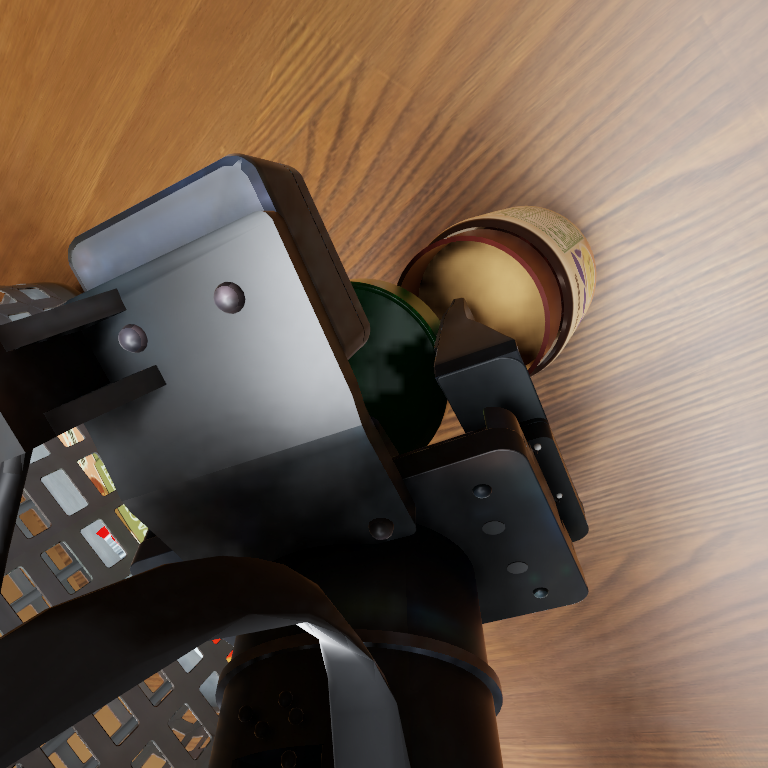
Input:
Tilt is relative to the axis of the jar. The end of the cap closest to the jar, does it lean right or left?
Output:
It leans left.
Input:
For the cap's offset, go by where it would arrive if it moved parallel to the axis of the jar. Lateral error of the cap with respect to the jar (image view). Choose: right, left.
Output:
Left
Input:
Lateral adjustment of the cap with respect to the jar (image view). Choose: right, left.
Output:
Right
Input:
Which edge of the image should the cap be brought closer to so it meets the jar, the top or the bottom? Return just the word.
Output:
top
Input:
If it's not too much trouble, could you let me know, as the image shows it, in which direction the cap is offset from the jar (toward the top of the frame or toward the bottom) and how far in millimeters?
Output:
Toward the bottom of the frame, 16.6 mm
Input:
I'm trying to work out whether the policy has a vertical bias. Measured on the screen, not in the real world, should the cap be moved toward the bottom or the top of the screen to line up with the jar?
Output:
Top
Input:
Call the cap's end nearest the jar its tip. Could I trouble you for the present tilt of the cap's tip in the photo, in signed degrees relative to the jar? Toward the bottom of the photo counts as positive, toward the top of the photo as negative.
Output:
+11°
